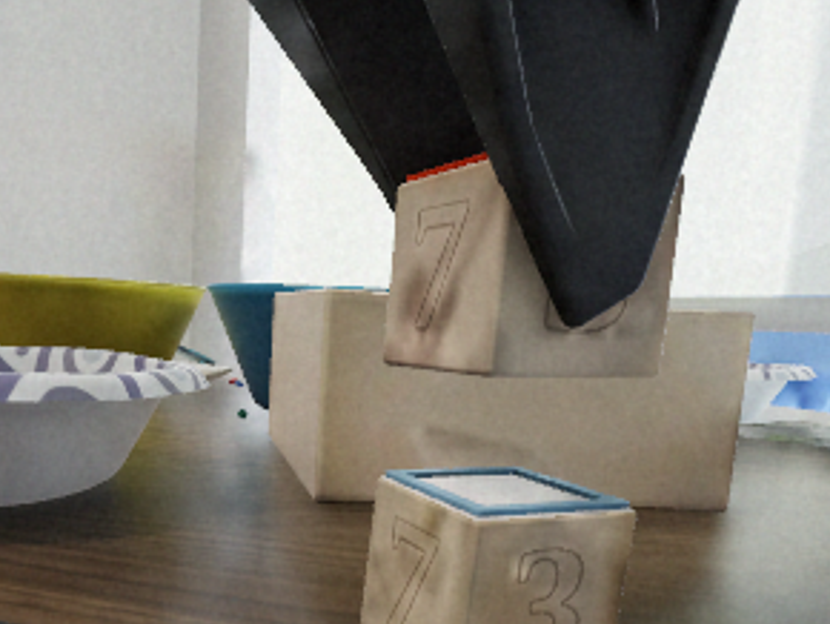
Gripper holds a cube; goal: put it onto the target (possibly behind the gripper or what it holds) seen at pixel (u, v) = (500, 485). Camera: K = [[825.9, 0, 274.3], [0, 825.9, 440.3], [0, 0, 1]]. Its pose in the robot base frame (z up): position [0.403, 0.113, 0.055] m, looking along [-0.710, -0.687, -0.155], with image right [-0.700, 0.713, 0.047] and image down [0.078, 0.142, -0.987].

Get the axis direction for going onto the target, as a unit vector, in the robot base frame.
[0.00, 0.00, -1.00]
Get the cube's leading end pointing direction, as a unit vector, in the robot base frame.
[-0.01, 0.02, -1.00]
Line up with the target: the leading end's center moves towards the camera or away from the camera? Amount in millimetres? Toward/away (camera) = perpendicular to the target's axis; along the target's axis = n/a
Can't tell exactly from this view: somewhere between 3.0 mm towards and 8.0 mm away. I'd look again from closer, or from another side.
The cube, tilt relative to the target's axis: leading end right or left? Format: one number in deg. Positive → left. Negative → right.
-1
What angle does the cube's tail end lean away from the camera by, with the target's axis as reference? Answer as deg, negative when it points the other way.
0
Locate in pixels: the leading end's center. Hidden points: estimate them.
(512, 370)
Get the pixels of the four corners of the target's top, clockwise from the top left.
(378, 469), (517, 465), (638, 502), (478, 510)
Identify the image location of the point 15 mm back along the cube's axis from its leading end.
(519, 271)
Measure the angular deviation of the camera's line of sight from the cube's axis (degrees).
87 degrees
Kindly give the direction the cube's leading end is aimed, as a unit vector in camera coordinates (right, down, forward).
[-0.02, 0.99, 0.14]
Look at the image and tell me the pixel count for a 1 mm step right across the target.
6.6
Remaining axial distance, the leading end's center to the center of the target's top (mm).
17.9 mm
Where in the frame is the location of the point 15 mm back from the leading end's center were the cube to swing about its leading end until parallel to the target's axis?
(521, 271)
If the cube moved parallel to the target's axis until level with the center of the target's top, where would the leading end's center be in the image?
(502, 485)
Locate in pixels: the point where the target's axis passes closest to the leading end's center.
(510, 370)
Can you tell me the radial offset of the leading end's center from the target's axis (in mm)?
0.3 mm
